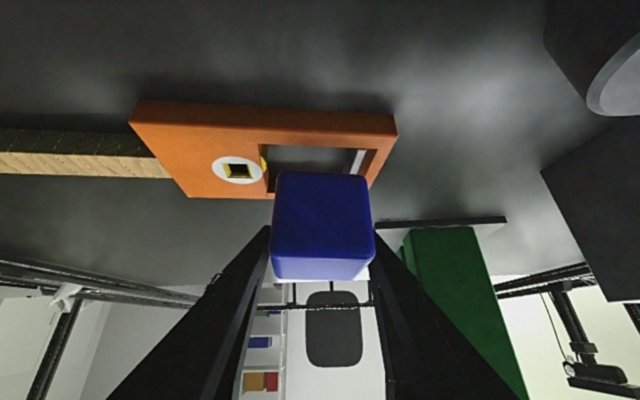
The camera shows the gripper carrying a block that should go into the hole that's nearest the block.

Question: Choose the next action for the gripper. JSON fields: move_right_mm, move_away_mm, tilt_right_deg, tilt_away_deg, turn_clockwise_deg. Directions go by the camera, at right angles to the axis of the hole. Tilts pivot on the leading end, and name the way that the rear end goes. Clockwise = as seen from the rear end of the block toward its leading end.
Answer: {"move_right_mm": -2.3, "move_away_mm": 0.0, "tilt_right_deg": 1, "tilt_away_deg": 4, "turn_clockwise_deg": 0}
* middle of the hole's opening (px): (314, 173)
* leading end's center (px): (319, 192)
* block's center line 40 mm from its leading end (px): (319, 270)
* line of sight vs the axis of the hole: 56.7°
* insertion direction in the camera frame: [-0.02, -0.89, 0.46]
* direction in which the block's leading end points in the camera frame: [0.00, -0.85, 0.52]

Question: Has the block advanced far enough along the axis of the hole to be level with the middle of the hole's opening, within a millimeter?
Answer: no
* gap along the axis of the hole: 11.4 mm
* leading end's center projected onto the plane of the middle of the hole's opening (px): (318, 173)
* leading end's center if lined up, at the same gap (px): (314, 192)
